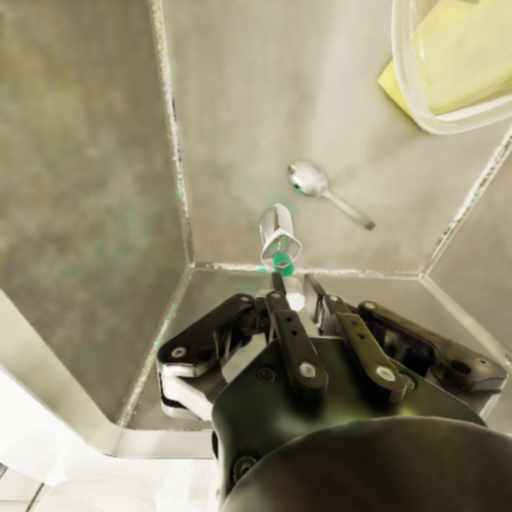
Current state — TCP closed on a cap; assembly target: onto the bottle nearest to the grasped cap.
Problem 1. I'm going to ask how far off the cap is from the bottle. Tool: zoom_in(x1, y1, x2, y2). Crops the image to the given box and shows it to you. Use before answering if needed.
zoom_in(240, 230, 340, 330)
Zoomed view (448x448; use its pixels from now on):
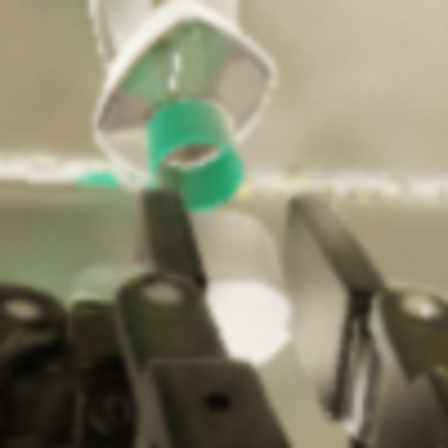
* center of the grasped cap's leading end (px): [213, 257]
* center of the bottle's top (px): [196, 176]
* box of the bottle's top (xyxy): [150, 139, 242, 211]
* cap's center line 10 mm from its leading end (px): [221, 295]
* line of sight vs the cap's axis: 44°
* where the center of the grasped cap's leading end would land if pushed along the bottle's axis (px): [194, 165]

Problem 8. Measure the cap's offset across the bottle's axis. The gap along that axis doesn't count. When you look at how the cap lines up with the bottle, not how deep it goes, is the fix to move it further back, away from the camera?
Yes

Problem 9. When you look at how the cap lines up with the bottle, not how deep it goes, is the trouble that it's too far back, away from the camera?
No
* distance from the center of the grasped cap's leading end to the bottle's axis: 3.2 mm
